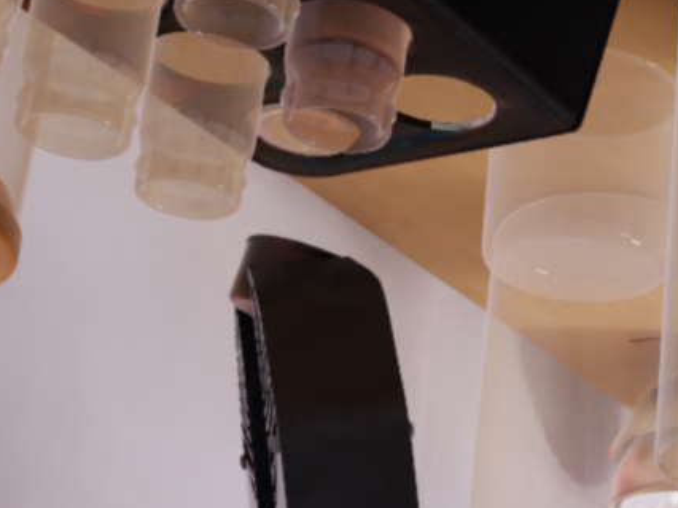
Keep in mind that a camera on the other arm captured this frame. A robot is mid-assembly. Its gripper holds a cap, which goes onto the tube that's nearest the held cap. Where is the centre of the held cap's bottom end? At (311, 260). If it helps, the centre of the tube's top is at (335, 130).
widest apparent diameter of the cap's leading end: 137 px
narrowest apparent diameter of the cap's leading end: 28 px
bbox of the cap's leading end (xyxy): [246, 233, 376, 285]
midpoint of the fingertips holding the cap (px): (300, 270)
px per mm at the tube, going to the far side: 1.8
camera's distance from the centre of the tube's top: 43.6 cm
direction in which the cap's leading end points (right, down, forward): [0.28, -0.94, 0.21]

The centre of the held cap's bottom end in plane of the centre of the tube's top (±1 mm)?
no
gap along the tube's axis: 35.7 mm
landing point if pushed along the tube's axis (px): (330, 121)

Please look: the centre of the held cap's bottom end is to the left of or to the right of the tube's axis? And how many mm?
1.4 mm left

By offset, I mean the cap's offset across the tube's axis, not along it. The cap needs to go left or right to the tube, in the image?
Right

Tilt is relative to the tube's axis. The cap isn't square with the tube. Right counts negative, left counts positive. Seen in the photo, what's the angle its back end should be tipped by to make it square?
-11°

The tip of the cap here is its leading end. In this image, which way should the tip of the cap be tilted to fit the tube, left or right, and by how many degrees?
Left, 11 degrees

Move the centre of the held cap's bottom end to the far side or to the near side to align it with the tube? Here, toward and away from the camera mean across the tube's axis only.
far side

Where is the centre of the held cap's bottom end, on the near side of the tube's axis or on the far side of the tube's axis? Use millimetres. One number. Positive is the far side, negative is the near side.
-4.3

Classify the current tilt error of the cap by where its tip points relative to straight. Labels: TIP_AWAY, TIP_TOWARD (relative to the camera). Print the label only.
TIP_TOWARD
